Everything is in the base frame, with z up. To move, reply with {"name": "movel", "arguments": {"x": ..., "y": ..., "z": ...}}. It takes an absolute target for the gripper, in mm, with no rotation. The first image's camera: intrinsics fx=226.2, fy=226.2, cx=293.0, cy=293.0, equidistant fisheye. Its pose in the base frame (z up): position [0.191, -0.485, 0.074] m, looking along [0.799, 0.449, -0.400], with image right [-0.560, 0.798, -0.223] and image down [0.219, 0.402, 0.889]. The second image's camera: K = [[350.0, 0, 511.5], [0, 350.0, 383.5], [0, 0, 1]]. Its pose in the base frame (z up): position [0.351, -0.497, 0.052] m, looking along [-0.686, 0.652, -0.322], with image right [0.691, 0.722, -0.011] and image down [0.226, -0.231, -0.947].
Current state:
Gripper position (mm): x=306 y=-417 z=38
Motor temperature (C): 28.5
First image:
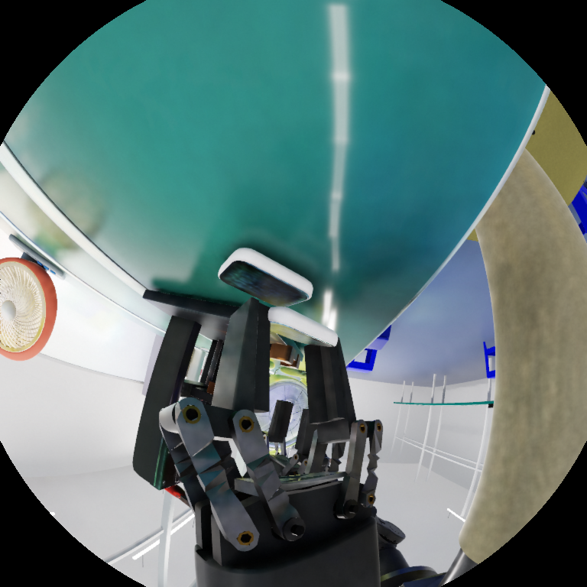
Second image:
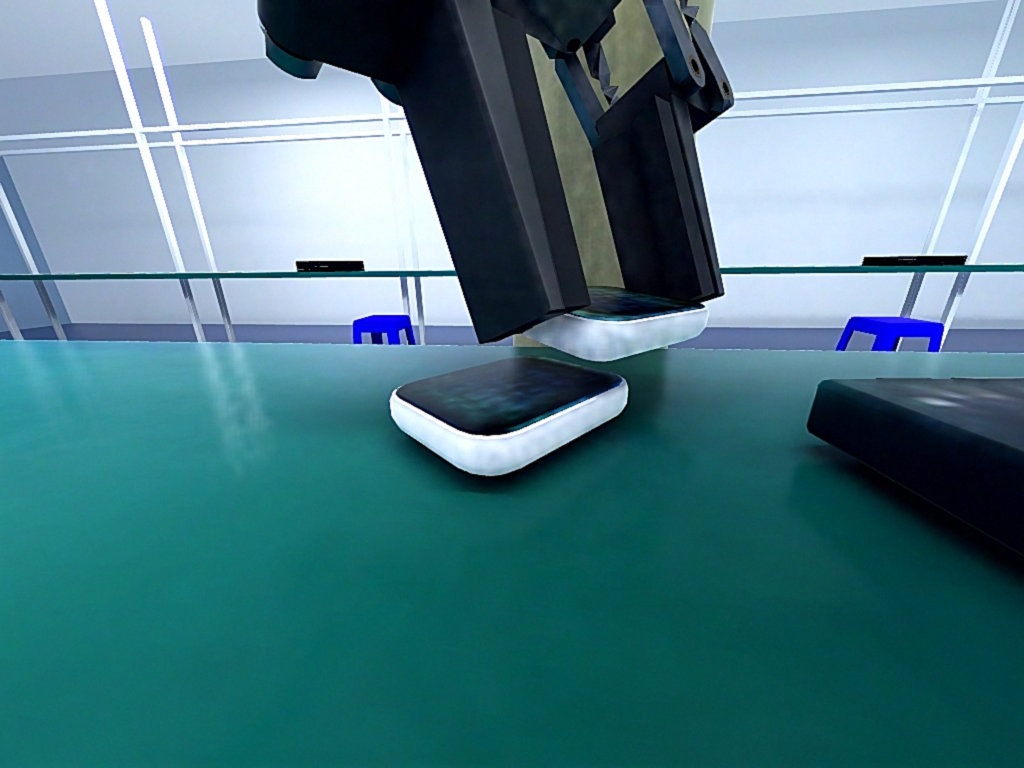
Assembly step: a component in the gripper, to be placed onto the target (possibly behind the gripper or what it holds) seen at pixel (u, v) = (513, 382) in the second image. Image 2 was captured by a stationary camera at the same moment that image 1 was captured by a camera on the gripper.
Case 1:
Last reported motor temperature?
28.5 C
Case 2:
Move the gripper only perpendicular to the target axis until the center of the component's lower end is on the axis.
{"name": "movel", "arguments": {"x": 302, "y": -445, "z": 38}}
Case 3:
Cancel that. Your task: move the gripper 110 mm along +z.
{"name": "movel", "arguments": {"x": 306, "y": -417, "z": 148}}
